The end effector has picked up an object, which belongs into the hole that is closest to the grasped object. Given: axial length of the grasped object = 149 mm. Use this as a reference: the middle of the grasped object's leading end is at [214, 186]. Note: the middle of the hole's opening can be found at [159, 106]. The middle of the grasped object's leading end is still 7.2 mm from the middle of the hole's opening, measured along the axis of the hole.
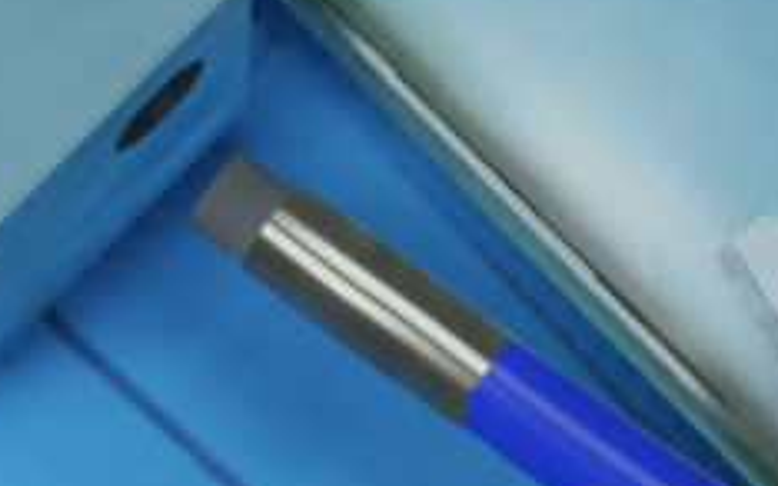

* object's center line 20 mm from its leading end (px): [406, 325]
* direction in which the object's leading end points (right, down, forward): [-0.78, -0.56, 0.28]
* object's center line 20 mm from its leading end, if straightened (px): [386, 349]
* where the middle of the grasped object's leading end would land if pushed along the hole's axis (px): [156, 131]

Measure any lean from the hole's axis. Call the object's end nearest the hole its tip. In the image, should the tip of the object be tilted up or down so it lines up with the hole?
up

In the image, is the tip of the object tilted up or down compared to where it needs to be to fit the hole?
down

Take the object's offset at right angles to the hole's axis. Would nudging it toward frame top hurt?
No

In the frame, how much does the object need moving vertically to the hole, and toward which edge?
2 mm, toward the top edge

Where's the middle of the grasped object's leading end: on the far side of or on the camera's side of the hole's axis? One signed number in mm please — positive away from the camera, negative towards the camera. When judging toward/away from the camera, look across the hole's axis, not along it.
6
